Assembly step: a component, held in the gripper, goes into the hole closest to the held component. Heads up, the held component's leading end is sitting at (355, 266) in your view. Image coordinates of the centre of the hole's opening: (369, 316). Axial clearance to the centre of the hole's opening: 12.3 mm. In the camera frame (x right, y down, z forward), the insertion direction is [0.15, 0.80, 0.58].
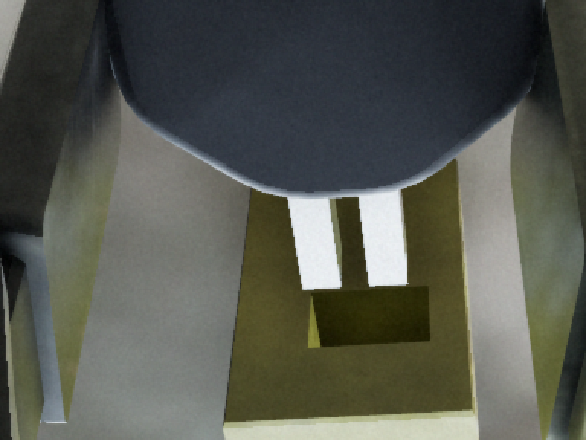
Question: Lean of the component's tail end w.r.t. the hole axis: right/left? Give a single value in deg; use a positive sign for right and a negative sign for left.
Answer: 1
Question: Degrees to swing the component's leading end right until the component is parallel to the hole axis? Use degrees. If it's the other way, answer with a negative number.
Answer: 1
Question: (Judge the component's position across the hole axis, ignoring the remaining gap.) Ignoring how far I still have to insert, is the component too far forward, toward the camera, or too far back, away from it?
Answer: It's too far forward.
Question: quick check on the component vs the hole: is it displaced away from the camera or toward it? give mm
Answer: toward the camera, 4.8 mm
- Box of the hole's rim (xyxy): [307, 285, 430, 348]
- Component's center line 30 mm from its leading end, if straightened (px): (319, 33)
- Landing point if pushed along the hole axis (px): (367, 347)
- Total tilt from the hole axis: 1°
